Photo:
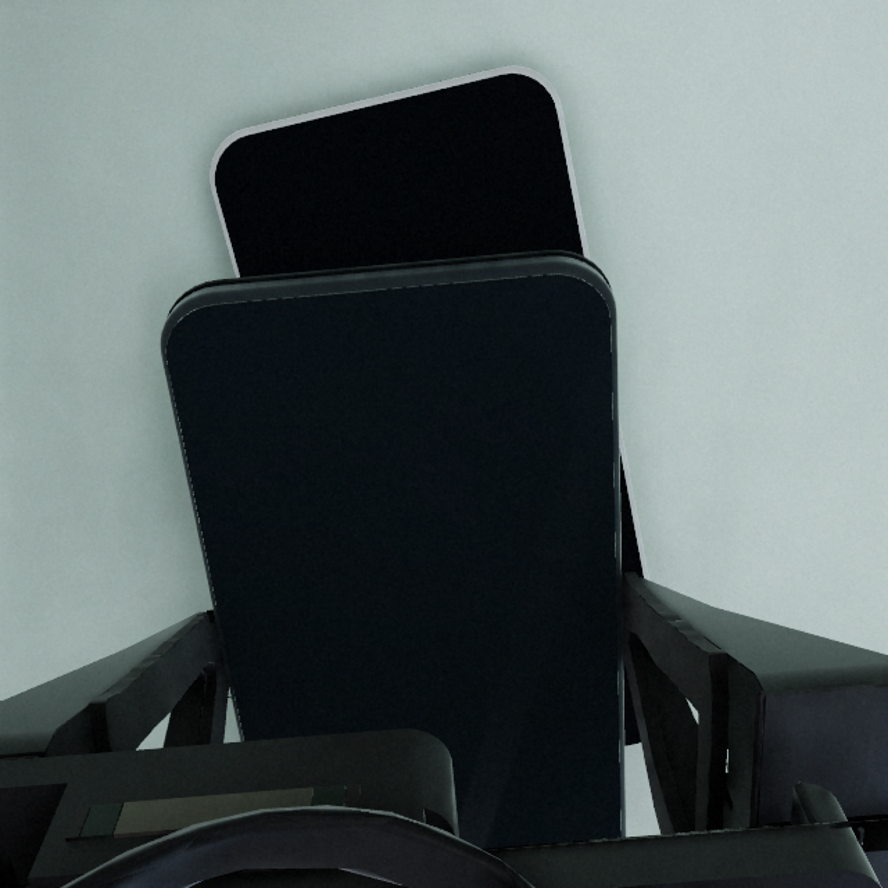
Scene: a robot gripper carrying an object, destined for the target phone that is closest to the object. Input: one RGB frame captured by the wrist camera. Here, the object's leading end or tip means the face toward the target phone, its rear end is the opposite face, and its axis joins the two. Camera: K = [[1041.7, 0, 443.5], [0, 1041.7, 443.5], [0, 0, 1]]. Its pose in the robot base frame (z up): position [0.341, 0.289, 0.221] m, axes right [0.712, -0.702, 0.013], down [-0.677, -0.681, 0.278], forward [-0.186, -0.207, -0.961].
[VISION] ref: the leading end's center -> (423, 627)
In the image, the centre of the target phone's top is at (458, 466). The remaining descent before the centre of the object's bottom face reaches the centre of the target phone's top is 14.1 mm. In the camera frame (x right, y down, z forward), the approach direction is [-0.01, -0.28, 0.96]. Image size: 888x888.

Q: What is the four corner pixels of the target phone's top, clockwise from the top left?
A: (200, 144), (550, 61), (675, 737), (383, 797)
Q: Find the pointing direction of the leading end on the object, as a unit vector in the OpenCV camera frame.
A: [-0.03, -0.40, 0.91]
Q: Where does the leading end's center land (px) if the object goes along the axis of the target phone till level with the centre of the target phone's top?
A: (423, 598)
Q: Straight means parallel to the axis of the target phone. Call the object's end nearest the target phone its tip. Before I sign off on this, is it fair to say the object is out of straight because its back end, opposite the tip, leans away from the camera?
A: Yes
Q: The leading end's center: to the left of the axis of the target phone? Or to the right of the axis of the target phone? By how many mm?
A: 8.3 mm left
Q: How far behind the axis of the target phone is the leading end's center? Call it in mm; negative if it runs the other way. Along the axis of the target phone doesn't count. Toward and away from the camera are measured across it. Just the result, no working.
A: 30.0
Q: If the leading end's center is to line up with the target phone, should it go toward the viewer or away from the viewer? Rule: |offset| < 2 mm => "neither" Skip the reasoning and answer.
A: toward
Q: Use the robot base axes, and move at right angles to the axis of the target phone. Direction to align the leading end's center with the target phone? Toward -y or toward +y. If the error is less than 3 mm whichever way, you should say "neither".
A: +y
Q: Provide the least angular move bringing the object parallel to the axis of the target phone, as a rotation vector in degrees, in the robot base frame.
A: [-6, 5, 0]
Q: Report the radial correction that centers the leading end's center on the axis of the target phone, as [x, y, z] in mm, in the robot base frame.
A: [26.6, 16.2, 0.0]
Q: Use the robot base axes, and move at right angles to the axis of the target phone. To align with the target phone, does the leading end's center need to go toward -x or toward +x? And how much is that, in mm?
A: 26.6 mm +x
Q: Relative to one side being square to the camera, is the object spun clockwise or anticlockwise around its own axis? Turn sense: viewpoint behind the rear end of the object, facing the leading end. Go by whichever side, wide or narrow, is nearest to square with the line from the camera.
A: anticlockwise
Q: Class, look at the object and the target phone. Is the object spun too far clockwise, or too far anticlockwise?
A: clockwise
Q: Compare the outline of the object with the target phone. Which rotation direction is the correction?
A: Counterclockwise
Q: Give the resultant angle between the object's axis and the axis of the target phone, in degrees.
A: 7.7
